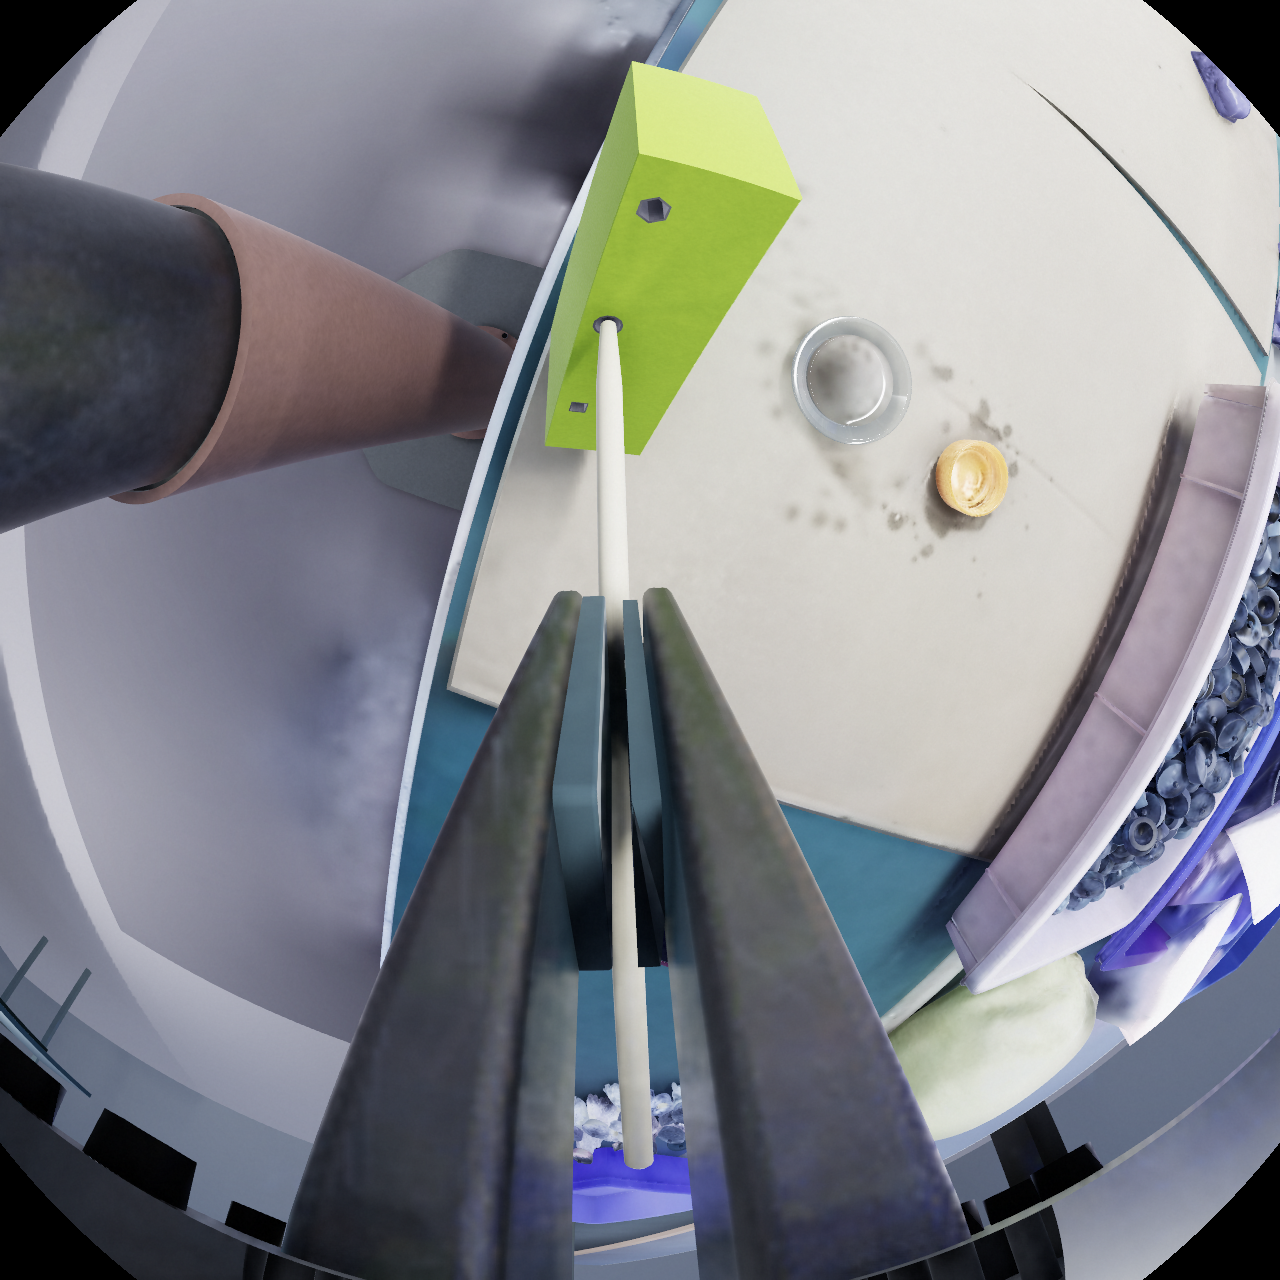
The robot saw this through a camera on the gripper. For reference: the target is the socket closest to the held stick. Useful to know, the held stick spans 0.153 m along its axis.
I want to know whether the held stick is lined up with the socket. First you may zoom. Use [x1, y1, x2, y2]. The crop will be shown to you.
[540, 250, 720, 430]
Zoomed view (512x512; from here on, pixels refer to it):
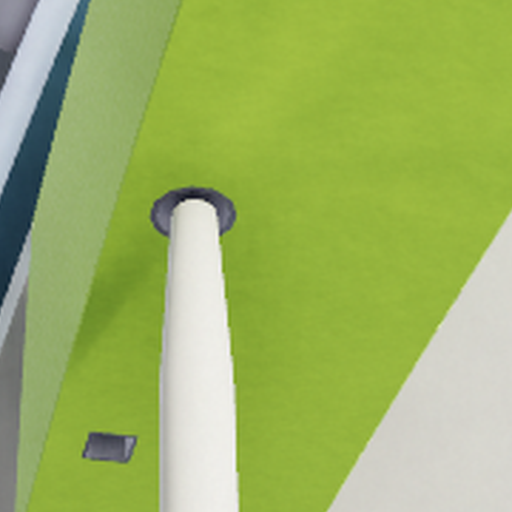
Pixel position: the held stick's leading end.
(193, 212)
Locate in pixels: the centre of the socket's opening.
(193, 215)
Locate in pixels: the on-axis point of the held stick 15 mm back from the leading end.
(195, 352)
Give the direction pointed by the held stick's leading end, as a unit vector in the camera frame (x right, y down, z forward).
[-0.04, -0.96, 0.29]
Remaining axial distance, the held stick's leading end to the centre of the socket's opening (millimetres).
3.5 mm
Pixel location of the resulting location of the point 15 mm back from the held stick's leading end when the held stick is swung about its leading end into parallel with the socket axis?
(194, 365)
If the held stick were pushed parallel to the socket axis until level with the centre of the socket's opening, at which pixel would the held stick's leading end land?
(193, 179)
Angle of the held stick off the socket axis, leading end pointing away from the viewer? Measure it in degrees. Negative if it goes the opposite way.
5
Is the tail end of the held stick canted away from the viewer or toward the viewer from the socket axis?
toward
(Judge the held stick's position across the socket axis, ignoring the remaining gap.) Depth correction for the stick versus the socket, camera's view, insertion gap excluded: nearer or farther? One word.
farther
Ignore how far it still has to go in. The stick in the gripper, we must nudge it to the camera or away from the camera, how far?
Away from the camera, 4.1 mm.
